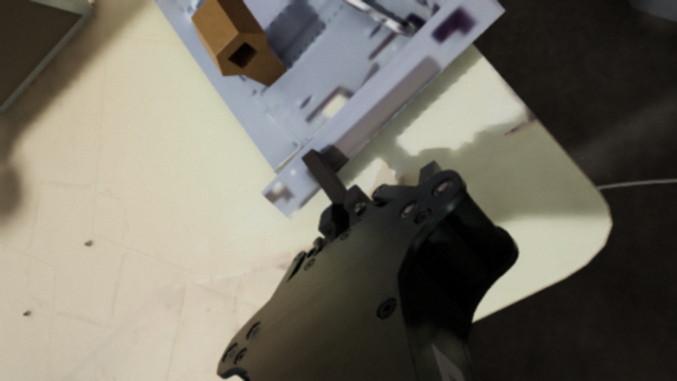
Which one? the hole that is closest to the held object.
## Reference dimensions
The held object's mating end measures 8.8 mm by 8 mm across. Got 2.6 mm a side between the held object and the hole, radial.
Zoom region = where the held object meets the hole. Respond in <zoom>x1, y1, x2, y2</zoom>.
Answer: <zoom>210, 10, 430, 230</zoom>
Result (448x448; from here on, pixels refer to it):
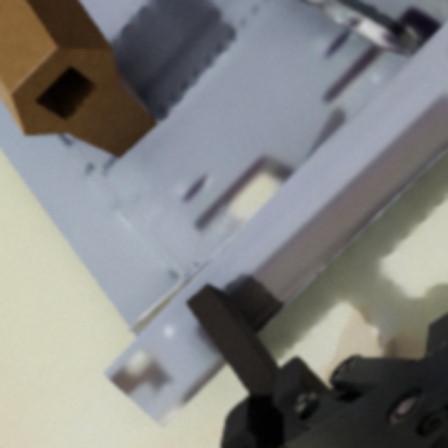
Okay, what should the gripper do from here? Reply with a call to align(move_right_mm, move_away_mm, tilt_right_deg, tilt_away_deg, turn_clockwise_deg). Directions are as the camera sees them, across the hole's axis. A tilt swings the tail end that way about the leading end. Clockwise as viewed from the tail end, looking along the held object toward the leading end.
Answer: align(-0.1, -3.6, -1, 8, 0)
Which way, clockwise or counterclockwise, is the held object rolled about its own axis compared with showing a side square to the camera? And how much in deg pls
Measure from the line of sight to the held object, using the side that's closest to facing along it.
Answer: counterclockwise, 16°
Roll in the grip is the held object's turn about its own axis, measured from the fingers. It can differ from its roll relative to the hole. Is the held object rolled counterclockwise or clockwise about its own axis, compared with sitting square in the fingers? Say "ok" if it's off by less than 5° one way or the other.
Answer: ok
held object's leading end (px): (204, 296)
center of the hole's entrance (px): (68, 94)
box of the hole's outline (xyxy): [34, 65, 101, 120]
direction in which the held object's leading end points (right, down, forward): [-0.54, -0.78, 0.32]
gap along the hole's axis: 66 mm
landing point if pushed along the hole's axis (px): (74, 101)
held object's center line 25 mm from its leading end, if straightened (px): (259, 377)
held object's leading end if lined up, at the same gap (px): (201, 292)
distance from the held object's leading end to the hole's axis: 4 mm
